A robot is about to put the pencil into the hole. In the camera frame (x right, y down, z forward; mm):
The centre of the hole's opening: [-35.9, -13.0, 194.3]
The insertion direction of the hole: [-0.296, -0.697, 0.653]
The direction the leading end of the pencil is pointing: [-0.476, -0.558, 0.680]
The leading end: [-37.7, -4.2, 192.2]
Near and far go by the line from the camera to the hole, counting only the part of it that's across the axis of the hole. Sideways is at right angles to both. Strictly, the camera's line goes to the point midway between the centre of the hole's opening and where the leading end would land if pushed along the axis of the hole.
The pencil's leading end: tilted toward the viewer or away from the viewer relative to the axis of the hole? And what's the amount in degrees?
Away, 6°
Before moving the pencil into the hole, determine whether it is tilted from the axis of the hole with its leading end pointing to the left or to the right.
Left
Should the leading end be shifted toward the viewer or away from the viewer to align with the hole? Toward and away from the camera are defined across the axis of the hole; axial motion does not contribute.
Toward
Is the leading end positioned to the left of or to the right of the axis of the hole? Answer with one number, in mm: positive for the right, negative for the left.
-4
